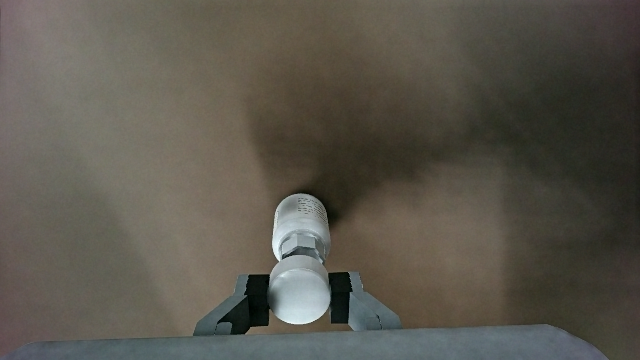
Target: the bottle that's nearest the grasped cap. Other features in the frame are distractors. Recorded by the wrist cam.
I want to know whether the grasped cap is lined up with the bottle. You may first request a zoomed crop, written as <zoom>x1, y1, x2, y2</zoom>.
<zoom>250, 240, 360, 350</zoom>
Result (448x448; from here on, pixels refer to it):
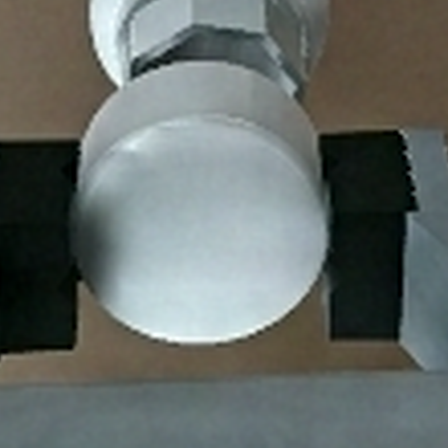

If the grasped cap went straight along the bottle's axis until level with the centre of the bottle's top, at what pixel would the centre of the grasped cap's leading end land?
(199, 116)

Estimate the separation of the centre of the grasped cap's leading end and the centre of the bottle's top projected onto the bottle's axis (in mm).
10 mm

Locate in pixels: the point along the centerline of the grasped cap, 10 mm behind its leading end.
(200, 216)

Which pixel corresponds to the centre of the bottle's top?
(213, 102)

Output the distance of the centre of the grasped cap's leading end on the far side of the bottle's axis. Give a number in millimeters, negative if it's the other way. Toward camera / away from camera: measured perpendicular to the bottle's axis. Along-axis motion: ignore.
+2

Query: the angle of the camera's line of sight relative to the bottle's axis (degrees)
37°

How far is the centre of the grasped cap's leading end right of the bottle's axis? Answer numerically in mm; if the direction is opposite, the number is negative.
-2

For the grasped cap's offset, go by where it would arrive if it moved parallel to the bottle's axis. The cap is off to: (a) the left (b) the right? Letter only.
a

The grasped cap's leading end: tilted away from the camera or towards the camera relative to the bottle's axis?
away

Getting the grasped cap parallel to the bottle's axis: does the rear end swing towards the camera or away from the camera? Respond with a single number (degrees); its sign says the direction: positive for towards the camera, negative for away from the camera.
-7

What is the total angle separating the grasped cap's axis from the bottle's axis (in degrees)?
7°
